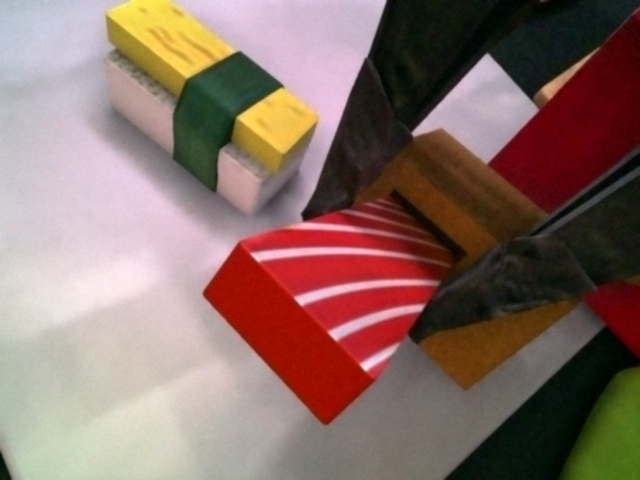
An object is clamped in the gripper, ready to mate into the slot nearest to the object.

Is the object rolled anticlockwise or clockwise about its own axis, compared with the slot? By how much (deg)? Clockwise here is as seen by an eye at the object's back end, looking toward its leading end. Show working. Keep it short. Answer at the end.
Across its leading end, its midline runs from x=378, y=208 to x=445, y=270
Matched to the slot, that would run from x=377, y=209 to x=445, y=269
So it's rolled about 1° clockwise
Answer: 1 degree clockwise
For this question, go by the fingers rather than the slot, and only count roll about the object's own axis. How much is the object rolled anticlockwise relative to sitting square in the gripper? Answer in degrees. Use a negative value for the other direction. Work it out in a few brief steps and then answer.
Across its leading end, its midline runs from x=378, y=208 to x=445, y=270
Square in the fingers, that would run from x=380, y=206 to x=442, y=272
So it's rolled about 4° anticlockwise
Answer: +4
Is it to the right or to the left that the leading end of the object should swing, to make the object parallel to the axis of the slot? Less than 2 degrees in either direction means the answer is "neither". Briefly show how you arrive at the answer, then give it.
Leading end at x=411, y=239
50 mm back along its center line: x=348, y=283
If it were straight, that would be at x=309, y=315
The difference has a component of 36.3 px to the right
At about 4.79 px/mm, that's 36.3 / 4.79 = 7.6 mm
Its back end leans asin(7.6 / 50) = 9° that way, so its leading end points to the left
Answer: right
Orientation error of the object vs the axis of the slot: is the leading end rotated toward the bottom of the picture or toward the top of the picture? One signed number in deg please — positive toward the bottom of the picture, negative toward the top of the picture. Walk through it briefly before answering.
Leading end at x=411, y=239
50 mm back along its center line: x=348, y=283
If it were straight, that would be at x=309, y=315
The difference has a component of 39.7 px toward the top of the picture
At about 4.81 px/mm, that's 39.7 / 4.81 = 8.3 mm
Its back end leans asin(8.3 / 50) = 10° that way, so its leading end points toward the bottom of the picture
Answer: +10
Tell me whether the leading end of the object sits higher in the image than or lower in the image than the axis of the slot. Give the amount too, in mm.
0.5 mm lower
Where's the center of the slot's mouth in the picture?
x=417, y=235
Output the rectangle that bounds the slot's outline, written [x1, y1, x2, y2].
[371, 188, 467, 281]
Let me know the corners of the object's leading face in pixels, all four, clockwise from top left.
x=390, y=194, x=458, y=256, x=432, y=283, x=366, y=222
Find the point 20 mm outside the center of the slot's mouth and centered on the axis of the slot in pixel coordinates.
x=386, y=258
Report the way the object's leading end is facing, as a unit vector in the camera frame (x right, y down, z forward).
[0.40, -0.16, 0.90]
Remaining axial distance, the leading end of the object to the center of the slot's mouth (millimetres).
2.7 mm
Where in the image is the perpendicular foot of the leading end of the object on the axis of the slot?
x=413, y=237
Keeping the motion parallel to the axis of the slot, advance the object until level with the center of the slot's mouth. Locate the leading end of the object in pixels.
x=414, y=236
